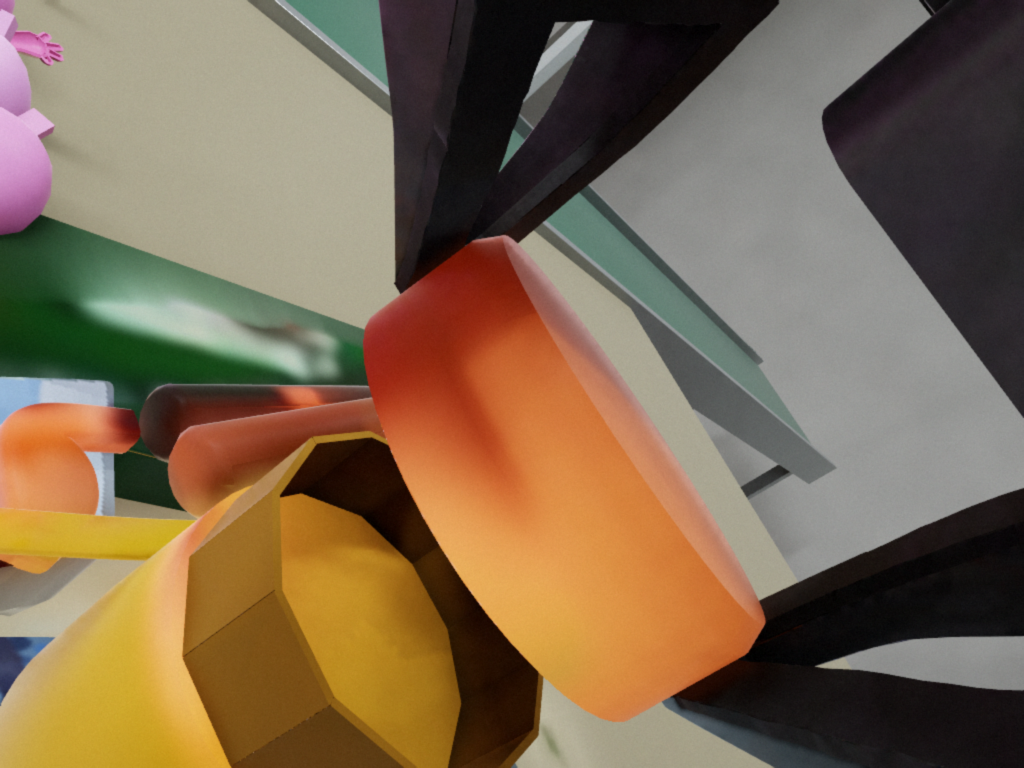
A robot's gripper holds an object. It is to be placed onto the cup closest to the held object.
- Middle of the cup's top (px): (426,586)
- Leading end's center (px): (508,499)
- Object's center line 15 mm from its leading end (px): (588,448)
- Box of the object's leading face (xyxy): [358, 314, 635, 726]
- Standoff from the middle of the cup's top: 23 mm
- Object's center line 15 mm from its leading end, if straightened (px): (584,448)
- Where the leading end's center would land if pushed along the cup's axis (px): (403,570)
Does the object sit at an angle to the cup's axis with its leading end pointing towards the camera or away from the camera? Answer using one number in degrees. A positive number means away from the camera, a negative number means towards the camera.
-10
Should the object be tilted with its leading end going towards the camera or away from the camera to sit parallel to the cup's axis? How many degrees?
10 deg away
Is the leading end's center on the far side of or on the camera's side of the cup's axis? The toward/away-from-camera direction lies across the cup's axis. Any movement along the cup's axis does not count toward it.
Camera's side
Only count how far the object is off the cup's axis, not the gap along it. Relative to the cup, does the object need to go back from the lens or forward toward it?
Back from the lens, 3 mm.
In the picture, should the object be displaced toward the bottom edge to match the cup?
Yes
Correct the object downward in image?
Yes
